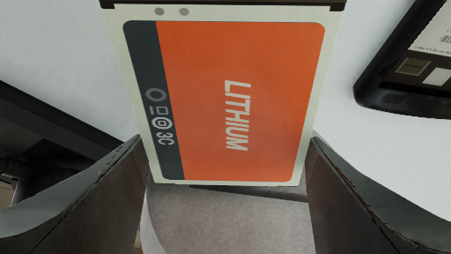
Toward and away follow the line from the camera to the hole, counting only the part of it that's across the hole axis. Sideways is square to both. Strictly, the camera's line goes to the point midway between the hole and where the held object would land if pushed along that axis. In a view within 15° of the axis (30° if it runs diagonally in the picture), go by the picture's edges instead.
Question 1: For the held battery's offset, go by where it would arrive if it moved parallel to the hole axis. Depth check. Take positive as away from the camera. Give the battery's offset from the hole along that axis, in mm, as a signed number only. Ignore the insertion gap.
-7

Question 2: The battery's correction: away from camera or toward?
Away from the camera.

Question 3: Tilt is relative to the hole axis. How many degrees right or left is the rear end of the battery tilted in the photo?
12° left.

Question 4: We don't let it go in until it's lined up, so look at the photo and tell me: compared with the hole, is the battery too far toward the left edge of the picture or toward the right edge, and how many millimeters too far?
Toward the left edge, 13 mm
